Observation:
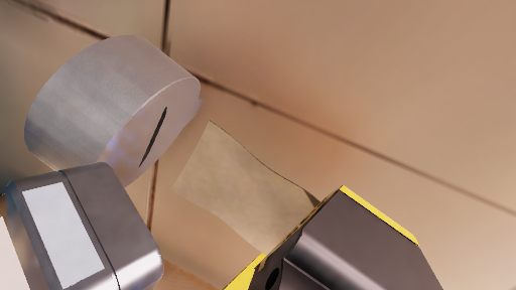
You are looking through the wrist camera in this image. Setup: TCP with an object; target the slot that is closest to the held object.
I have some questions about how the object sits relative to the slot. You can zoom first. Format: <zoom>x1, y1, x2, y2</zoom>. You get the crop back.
<zoom>40, 0, 330, 290</zoom>
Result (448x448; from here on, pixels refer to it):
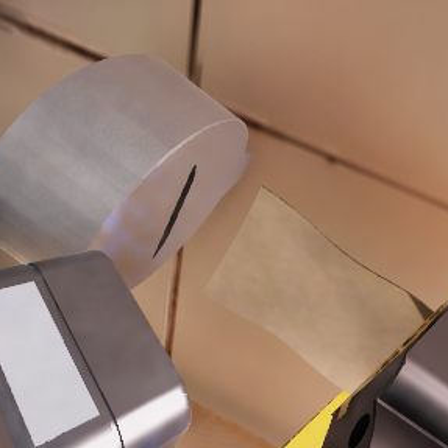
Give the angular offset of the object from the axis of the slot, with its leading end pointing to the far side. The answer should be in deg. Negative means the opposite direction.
0
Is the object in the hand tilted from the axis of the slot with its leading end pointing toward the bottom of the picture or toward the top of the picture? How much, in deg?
0°
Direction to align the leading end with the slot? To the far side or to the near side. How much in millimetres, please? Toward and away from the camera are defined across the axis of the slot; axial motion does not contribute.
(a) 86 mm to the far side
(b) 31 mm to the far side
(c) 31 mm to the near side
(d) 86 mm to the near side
b
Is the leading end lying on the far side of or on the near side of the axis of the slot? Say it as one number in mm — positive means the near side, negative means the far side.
31
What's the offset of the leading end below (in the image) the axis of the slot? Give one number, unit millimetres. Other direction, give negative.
-5
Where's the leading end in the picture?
(230, 240)
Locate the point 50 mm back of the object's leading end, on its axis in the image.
(344, 325)
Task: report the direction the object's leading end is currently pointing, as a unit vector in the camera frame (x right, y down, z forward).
[-0.80, -0.60, -0.04]
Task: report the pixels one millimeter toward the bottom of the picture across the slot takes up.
2.4
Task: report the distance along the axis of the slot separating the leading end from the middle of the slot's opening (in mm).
30 mm
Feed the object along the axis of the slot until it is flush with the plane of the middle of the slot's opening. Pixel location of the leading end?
(162, 189)
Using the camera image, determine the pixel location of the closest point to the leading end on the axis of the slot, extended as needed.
(231, 256)
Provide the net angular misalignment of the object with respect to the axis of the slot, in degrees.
1°
